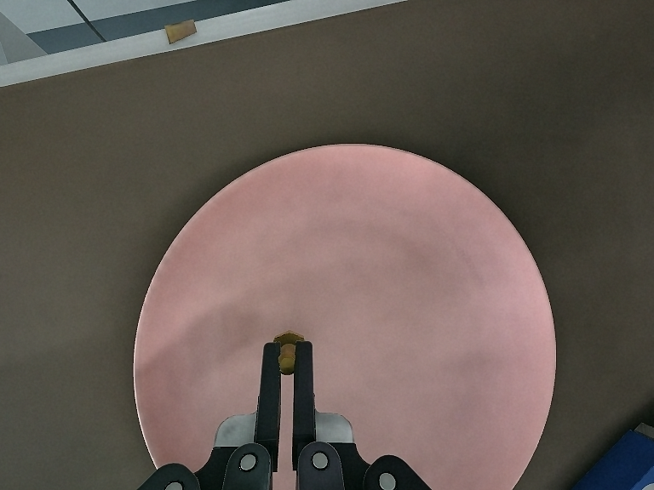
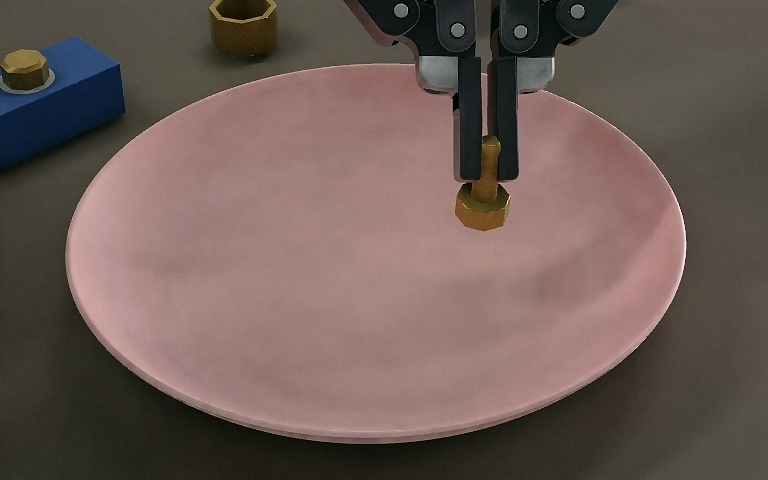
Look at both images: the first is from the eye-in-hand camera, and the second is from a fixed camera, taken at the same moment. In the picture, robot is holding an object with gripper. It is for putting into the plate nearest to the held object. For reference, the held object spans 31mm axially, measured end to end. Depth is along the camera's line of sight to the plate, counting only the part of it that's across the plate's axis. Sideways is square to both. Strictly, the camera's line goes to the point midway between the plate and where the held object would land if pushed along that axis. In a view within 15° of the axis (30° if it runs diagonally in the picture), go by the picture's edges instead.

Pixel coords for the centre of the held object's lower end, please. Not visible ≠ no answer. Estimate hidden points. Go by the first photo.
[289, 349]
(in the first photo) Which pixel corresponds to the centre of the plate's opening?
[364, 355]
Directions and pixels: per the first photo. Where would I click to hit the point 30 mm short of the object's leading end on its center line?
[287, 364]
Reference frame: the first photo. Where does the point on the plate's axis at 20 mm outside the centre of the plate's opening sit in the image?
[376, 368]
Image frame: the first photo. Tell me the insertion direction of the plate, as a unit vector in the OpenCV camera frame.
[-0.14, 0.05, 0.99]
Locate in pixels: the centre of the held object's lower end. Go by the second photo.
[481, 217]
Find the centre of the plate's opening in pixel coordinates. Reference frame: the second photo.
[373, 222]
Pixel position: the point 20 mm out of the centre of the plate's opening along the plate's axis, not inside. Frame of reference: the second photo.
[372, 171]
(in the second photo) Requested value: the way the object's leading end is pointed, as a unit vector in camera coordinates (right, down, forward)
[-0.05, 0.76, 0.65]
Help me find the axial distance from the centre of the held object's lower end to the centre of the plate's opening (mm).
3 mm
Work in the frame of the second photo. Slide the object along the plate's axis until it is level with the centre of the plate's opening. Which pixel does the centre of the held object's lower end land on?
[481, 224]
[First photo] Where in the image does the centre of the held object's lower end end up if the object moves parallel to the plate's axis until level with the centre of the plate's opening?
[289, 348]
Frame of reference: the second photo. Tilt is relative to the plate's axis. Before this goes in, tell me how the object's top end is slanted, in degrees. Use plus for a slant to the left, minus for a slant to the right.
-3°
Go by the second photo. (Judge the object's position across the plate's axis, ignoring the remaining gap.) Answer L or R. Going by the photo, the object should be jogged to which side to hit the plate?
L
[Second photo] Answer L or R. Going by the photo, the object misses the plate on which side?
R
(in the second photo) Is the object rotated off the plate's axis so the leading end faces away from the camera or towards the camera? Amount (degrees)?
away, 4 deg
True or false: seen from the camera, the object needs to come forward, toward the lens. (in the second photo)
False
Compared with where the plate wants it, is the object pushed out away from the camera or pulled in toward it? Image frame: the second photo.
Pulled in
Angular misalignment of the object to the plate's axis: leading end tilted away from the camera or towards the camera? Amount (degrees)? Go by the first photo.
away, 5 deg
